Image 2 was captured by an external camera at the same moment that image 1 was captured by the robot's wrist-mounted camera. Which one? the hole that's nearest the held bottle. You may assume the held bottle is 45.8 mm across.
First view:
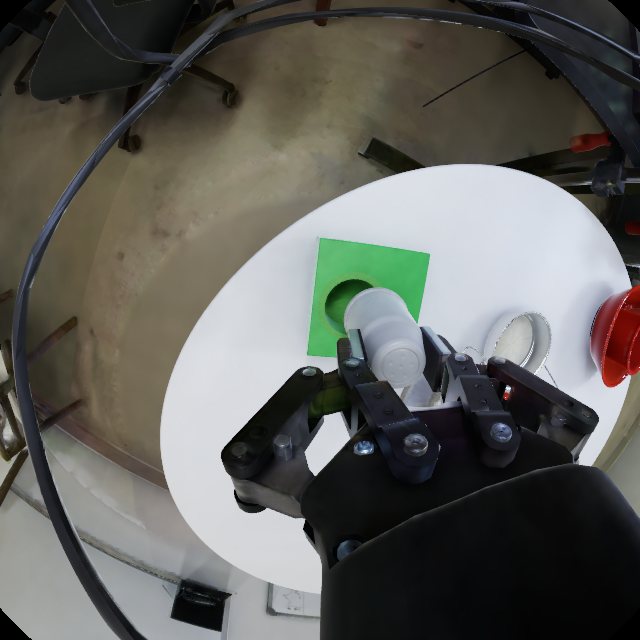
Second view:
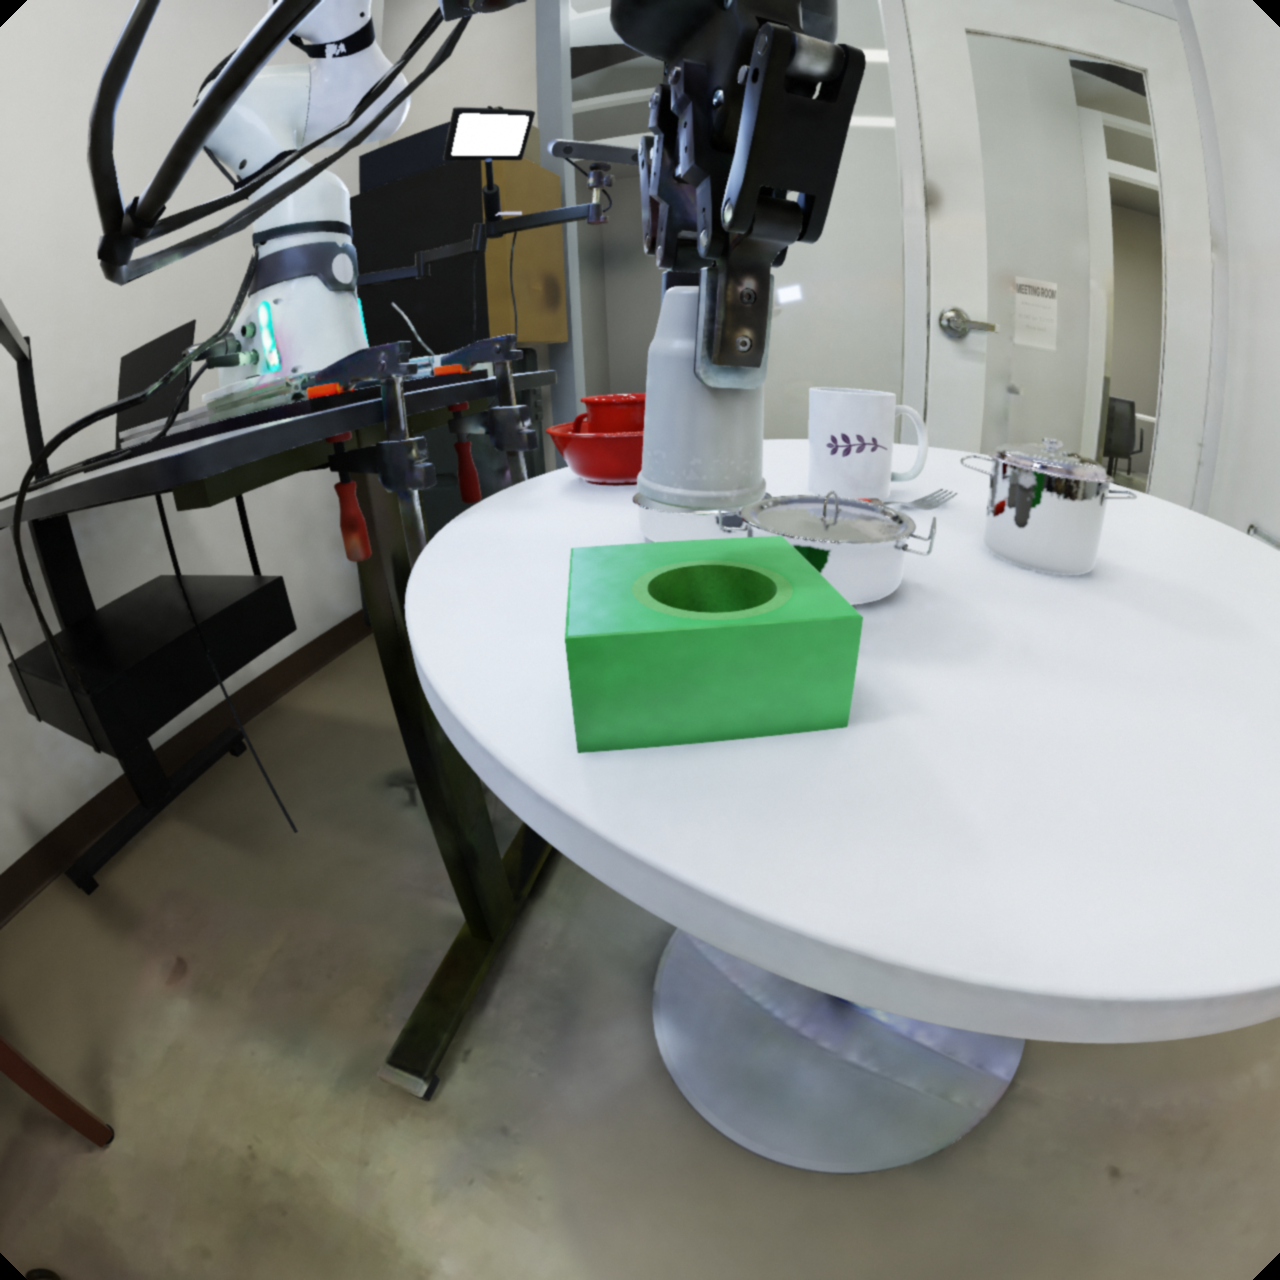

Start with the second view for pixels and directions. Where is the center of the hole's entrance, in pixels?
[712, 586]
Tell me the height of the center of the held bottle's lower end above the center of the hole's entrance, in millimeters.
33.3 mm
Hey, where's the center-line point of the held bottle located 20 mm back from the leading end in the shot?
[703, 436]
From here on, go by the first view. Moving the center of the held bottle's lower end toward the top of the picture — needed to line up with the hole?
no
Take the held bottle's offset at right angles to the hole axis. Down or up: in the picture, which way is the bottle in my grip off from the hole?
up
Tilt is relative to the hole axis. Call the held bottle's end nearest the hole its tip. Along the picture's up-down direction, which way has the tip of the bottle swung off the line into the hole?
Upward
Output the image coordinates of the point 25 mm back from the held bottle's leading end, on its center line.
[382, 331]
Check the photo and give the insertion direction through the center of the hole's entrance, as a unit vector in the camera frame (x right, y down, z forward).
[-0.07, -0.30, 0.95]
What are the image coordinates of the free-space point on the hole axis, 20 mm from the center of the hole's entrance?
[358, 314]
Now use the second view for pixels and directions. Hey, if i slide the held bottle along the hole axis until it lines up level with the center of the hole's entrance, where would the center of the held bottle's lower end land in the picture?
[701, 577]
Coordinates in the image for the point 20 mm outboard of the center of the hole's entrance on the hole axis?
[712, 533]
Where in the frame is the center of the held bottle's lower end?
[701, 490]
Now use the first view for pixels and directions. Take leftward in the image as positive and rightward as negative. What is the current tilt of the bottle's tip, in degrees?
-5°
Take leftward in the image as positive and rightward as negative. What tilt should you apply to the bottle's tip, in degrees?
5°
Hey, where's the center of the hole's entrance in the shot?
[353, 307]
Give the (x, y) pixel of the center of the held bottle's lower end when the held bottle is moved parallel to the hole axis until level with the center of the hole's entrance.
[365, 306]
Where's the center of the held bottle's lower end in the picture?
[376, 318]
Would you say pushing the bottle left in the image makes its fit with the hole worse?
No
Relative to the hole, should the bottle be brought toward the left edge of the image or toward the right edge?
It should be brought toward the left edge.
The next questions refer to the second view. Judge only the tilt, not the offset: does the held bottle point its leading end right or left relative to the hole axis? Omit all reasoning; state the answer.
left
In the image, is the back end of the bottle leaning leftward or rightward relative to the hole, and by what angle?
Rightward, 3°
